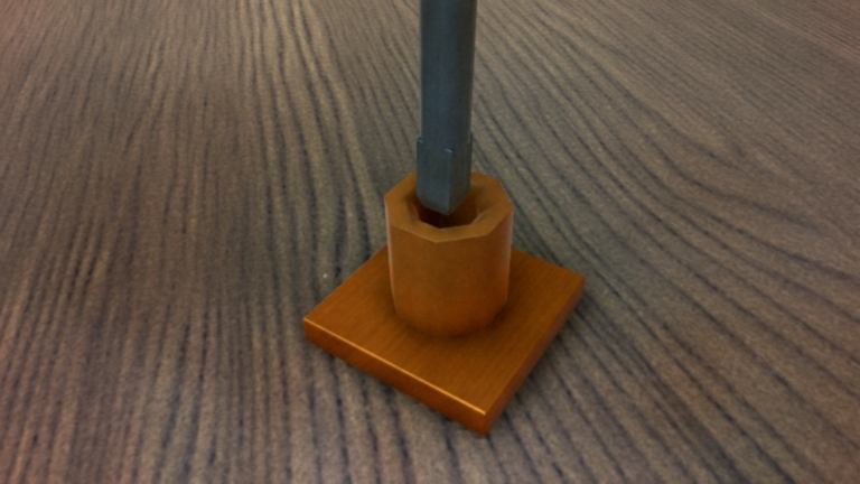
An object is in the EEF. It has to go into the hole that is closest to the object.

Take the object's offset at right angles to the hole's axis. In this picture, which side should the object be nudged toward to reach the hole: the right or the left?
It should be nudged toward the right.

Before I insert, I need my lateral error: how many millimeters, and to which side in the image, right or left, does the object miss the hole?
0.9 mm, left

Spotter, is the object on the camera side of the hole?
Yes

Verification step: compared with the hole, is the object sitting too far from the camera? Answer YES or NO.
NO
